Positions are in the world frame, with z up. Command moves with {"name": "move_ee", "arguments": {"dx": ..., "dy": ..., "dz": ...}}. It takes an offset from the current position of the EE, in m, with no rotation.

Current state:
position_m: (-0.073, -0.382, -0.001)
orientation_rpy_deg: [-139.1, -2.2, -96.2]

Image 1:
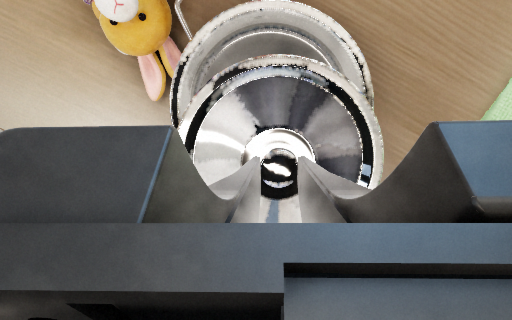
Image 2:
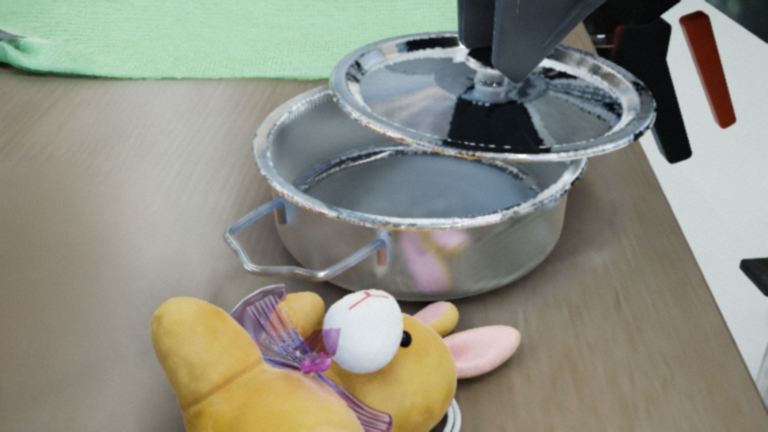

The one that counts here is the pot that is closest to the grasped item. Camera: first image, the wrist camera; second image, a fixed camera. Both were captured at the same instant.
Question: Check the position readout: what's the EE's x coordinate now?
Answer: -0.073 m

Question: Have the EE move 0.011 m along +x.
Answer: {"name": "move_ee", "arguments": {"dx": 0.011, "dy": 0.000, "dz": 0.000}}
